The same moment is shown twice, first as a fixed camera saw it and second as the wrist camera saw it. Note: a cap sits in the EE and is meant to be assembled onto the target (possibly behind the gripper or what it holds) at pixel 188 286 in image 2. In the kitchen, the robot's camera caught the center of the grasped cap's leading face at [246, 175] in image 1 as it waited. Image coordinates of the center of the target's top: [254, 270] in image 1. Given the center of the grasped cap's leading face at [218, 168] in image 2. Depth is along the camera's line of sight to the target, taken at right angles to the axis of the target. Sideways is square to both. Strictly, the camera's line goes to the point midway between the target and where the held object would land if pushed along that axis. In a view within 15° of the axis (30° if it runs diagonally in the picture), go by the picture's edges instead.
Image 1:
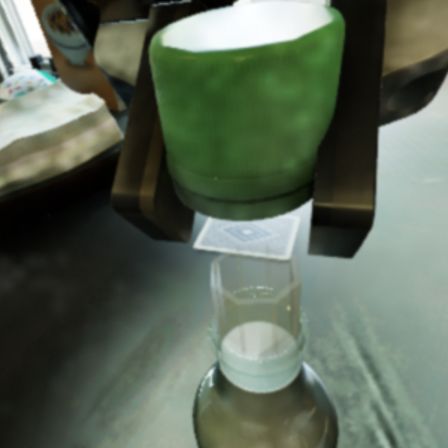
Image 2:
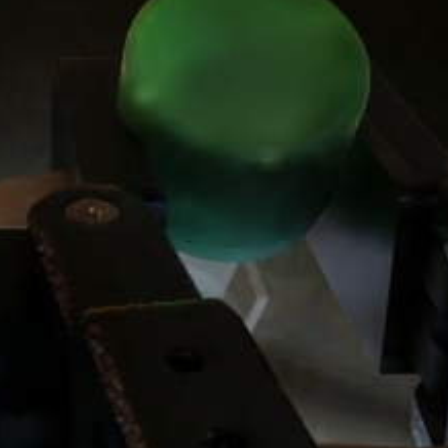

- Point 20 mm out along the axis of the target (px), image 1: [249, 194]
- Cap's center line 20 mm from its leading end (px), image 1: [242, 47]
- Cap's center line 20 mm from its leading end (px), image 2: [243, 70]
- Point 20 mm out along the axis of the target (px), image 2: [216, 219]
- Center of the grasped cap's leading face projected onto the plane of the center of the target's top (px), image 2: [182, 261]
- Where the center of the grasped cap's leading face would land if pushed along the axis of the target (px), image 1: [253, 282]
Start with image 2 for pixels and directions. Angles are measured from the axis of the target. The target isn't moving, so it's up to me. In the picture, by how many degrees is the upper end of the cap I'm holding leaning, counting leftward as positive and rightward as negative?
3°
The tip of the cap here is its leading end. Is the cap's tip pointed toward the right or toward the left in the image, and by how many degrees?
Toward the right, 3°
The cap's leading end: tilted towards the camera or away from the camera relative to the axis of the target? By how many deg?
Towards, 1°
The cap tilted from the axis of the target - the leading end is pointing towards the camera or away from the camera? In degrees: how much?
Towards, 1°
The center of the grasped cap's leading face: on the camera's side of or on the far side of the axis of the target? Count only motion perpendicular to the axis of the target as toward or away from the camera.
Far side
